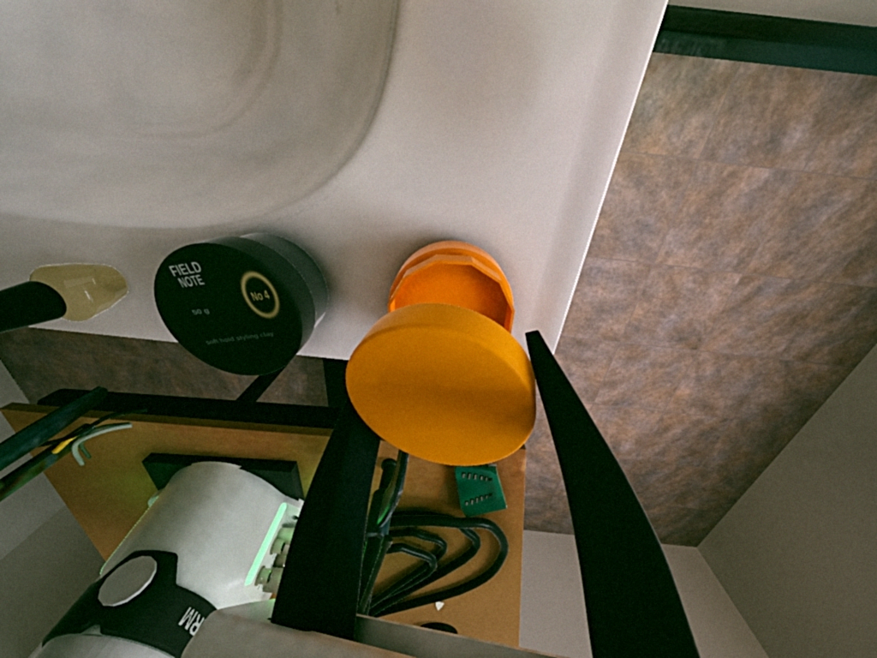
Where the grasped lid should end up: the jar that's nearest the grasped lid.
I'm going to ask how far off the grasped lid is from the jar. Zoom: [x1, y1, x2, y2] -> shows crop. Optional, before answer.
[320, 190, 600, 470]
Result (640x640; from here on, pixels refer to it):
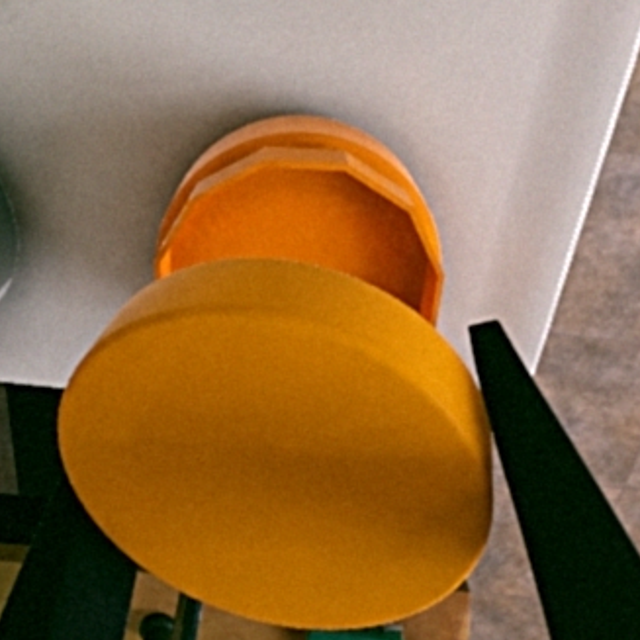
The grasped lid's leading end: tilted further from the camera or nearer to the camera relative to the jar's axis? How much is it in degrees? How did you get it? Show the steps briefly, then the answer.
Leading end at (282,430)
10 mm back along its center line: (269,469)
If it were straight, that would be at (281,465)
The difference has a component of 5.6 px further from the camera
At about 4.57 px/mm, that's 5.6 / 4.57 = 1.2 mm
Its back end leans asin(1.2 / 10) = 7° that way, so its leading end points nearer to the camera
=> 7° nearer
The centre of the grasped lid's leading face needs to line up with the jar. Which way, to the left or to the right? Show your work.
Leading end at (282,430), jar at (296,303)
Gap along the axis ≈ 38.0 mm
Pushed straight on, it lands at (286,332)
Its miss has a component of 9.7 px to the left
Scale that way ≈ 4.32 px/mm
Offset = 9.7 / 4.32 = 2.2 mm
=> right
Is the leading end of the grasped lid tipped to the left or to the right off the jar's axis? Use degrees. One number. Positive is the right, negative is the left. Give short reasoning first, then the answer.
Leading end at (282,430)
10 mm back along its center line: (269,469)
If it were straight, that would be at (281,465)
The difference has a component of 11.6 px to the left
At about 5.78 px/mm, that's 11.6 / 5.78 = 2.0 mm
Its back end leans asin(2.0 / 10) = 12° that way, so its leading end points to the right
=> 12
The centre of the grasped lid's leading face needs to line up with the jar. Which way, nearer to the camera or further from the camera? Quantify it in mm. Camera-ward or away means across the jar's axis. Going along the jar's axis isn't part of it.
7.7 mm nearer
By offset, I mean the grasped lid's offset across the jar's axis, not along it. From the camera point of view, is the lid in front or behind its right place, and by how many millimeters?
Behind, 7.7 mm
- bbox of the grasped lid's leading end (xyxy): [96, 254, 489, 561]
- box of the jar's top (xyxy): [153, 159, 444, 422]
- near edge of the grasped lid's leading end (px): (279,255)
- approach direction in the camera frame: [0.04, -0.46, 0.89]
